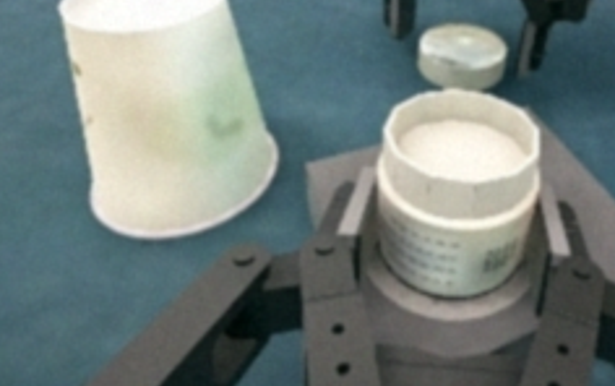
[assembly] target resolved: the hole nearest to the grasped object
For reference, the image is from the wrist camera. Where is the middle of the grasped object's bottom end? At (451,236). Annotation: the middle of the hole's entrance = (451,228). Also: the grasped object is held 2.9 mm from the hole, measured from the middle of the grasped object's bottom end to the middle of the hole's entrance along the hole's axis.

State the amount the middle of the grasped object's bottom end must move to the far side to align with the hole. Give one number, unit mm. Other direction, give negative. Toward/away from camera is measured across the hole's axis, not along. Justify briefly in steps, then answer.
Lower end at (451,236), hole at (451,228)
Gap along the axis ≈ 2.9 mm
Pushed straight in, it lands at (450,242)
Its miss has a component of 13.4 px to the near side
Scale that way ≈ 2.39 px/mm
Offset = 13.4 / 2.39 = 5.6 mm
Final answer: 5.6
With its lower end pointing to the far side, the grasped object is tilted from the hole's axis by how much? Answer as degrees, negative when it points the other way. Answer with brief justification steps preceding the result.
Lower end at (451,236)
30 mm back along its center line: (459,166)
If it were straight, that would be at (459,173)
The difference has a component of 6.9 px to the far side
At about 2.3 px/mm, that's 6.9 / 2.3 = 3.0 mm
Its tail end leans asin(3.0 / 30) = 6° that way, so its lower end points to the near side
Final answer: -6
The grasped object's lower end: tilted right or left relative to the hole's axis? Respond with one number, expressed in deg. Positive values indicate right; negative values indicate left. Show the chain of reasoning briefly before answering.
Lower end at (451,236)
30 mm back along its center line: (459,166)
If it were straight, that would be at (459,173)
The difference has a component of 1.2 px left
At about 3.18 px/mm, that's 1.2 / 3.18 = 0.4 mm
Its tail end leans asin(0.4 / 30) = 1° that way, so its lower end points right
Final answer: 1
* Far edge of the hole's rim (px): (458,173)
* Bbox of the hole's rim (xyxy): [374, 173, 526, 299]
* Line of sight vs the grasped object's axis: 44°
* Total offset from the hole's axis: 5.6 mm
